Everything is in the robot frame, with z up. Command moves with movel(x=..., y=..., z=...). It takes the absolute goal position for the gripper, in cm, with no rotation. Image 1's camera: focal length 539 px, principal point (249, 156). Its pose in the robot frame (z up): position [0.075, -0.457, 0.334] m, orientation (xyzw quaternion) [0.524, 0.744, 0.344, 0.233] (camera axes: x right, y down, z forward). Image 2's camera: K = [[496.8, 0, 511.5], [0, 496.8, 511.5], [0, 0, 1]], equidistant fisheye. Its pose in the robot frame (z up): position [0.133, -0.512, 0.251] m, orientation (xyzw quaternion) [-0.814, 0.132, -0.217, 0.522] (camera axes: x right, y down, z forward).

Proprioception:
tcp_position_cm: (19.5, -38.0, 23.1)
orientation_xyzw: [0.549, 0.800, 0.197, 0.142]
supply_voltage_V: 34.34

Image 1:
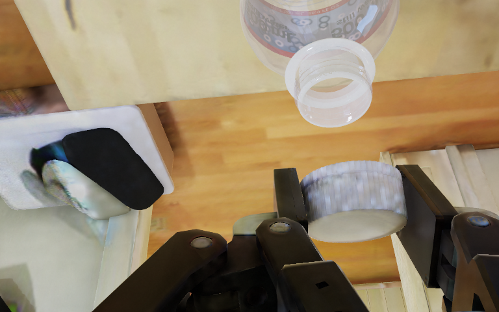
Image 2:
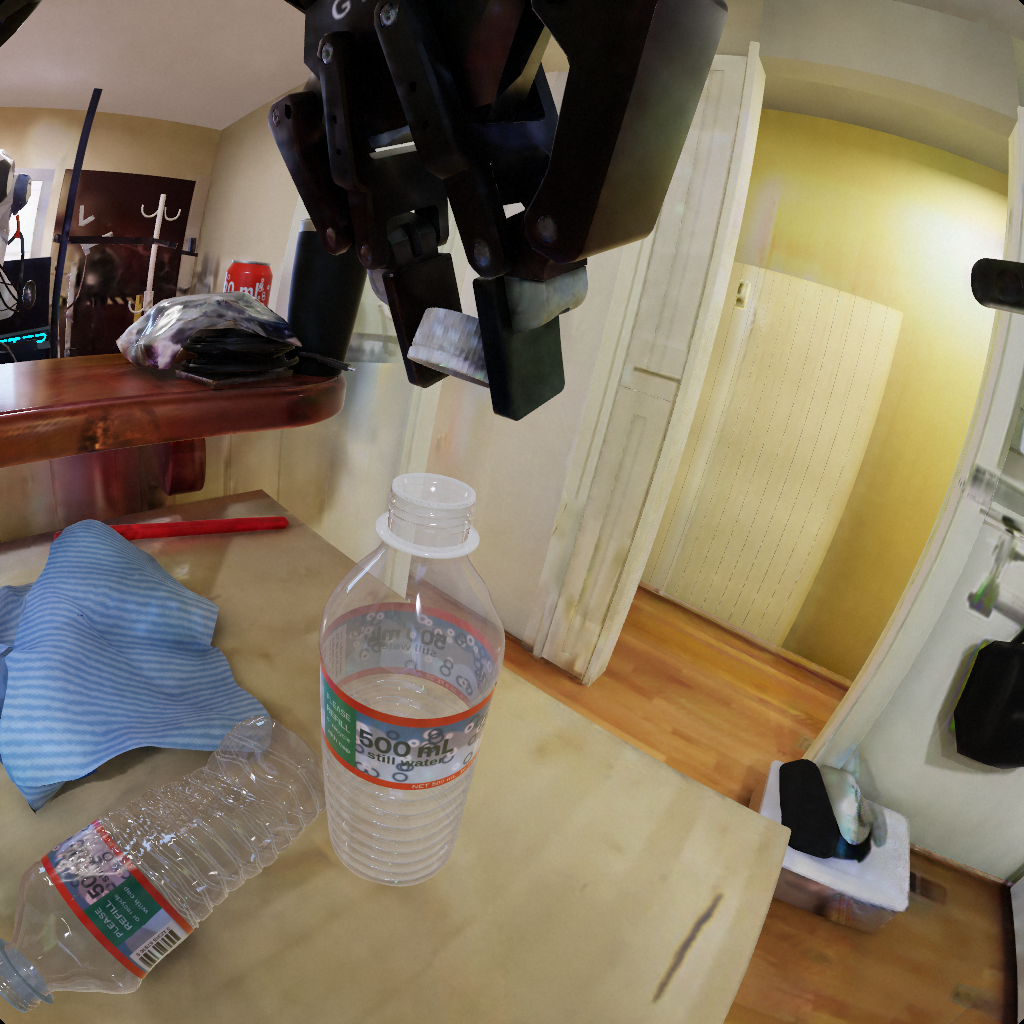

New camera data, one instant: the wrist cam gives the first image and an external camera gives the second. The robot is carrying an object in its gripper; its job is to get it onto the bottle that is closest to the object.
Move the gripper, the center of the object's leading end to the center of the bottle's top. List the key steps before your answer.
Now at (19.5, -38.0, 23.1)
Move by (-0.1, -0.1, -3.3)
x: 19.5 - 0.1 = 19.4
y: -38.0 - 0.1 = -38.1
z: 23.1 - 3.3 = 19.8
=> movel(x=19.4, y=-38.1, z=19.8)
